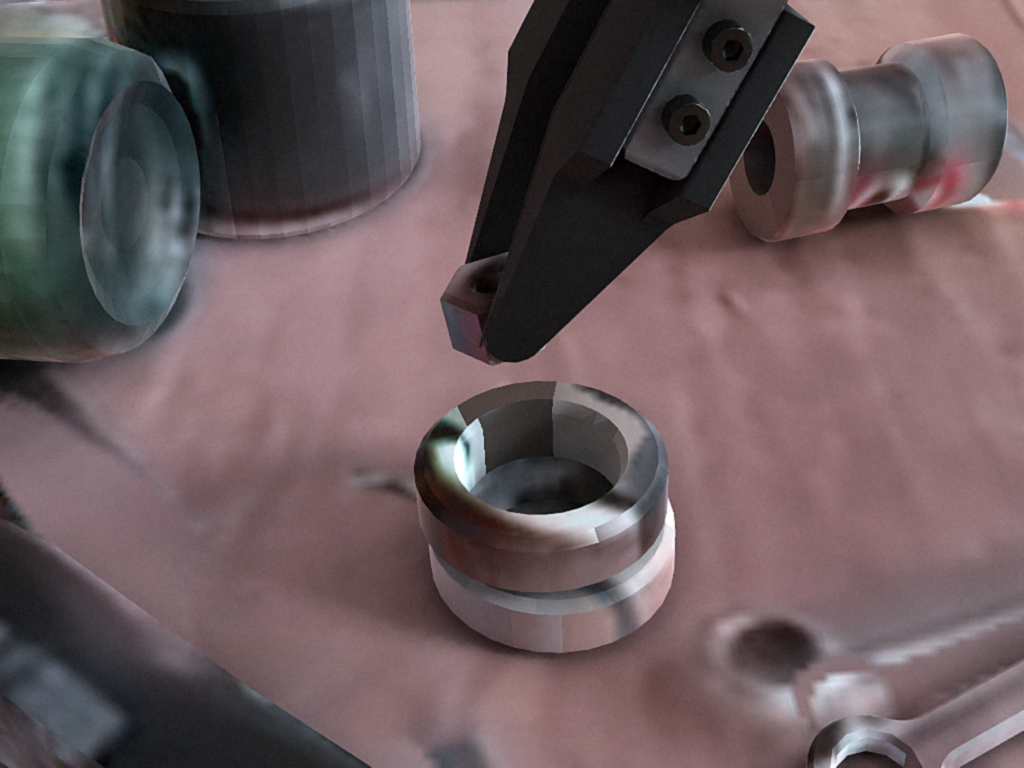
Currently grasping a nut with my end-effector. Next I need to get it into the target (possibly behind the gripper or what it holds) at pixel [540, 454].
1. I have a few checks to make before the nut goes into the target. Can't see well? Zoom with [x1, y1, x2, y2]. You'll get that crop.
[390, 140, 760, 510]
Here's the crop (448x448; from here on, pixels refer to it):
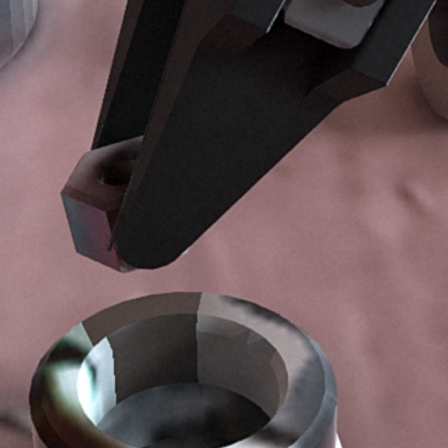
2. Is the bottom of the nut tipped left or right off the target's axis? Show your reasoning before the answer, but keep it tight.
Bottom at (142, 238)
10 mm back along its center line: (124, 167)
If it were straight, that would be at (138, 169)
The difference has a component of 13.7 px left
At about 8.65 px/mm, that's 13.7 / 8.65 = 1.6 mm
Its tail end leans asin(1.6 / 10) = 9° that way, so its bottom points right
Answer: Right
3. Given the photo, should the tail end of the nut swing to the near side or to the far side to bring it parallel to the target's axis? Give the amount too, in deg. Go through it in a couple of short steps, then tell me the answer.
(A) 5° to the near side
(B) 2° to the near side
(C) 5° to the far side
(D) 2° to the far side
Bottom at (142, 238)
10 mm back along its center line: (124, 167)
If it were straight, that would be at (138, 169)
The difference has a component of 3.8 px to the far side
At about 4.96 px/mm, that's 3.8 / 4.96 = 0.8 mm
Its tail end leans asin(0.8 / 10) = 5° that way, so its bottom points to the near side
Answer: A
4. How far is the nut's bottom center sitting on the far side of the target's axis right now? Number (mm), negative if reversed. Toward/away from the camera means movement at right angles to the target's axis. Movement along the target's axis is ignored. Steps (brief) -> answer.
Bottom at (142, 238), target at (182, 380)
Gap along the axis ≈ 17.8 mm
Pushed straight in, it lands at (147, 352)
Its miss has a component of 29.9 px to the far side
Scale that way ≈ 5.32 px/mm
Offset = 29.9 / 5.32 = 5.6 mm
Answer: 5.6
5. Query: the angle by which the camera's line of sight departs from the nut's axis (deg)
58
